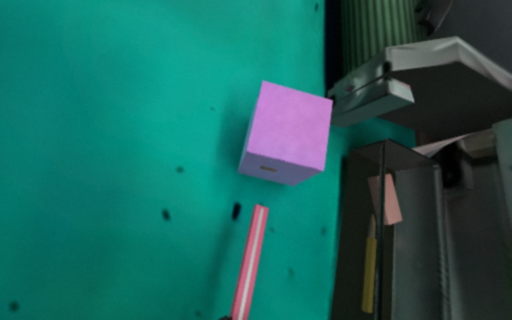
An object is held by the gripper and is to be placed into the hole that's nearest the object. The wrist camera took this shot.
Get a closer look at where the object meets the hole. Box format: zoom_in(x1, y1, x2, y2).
zoom_in(200, 150, 330, 280)
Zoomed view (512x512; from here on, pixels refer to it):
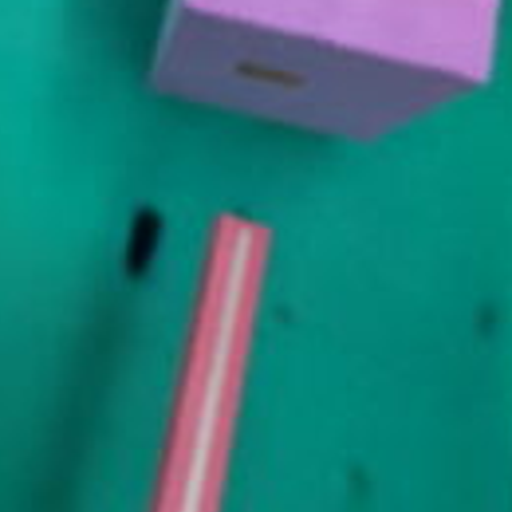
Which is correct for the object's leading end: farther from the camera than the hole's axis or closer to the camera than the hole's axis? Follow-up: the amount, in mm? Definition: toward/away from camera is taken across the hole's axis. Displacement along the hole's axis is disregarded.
Can't tell exactly from this view: somewhere between 7.0 mm closer and 6.0 mm farther. A closer look or another angle would help.
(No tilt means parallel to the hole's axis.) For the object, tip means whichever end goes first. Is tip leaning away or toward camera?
away
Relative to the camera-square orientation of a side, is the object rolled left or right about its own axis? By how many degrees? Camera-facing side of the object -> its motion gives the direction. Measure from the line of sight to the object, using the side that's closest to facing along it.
Can't tell exactly from this view: probably between 8° left and 26° right. I'd look again from closer, or from another side.
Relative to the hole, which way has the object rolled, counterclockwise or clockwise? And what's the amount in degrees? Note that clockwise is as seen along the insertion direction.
Unclear from this view: probably between 14° clockwise and 20° counterclockwise. A closer look or another angle would help.
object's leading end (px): (242, 223)
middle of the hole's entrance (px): (268, 74)
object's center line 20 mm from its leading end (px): (220, 328)
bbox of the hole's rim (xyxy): [237, 63, 301, 85]
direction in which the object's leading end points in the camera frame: [0.20, -0.84, 0.51]
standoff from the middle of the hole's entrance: 30.0 mm
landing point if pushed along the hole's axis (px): (271, 74)
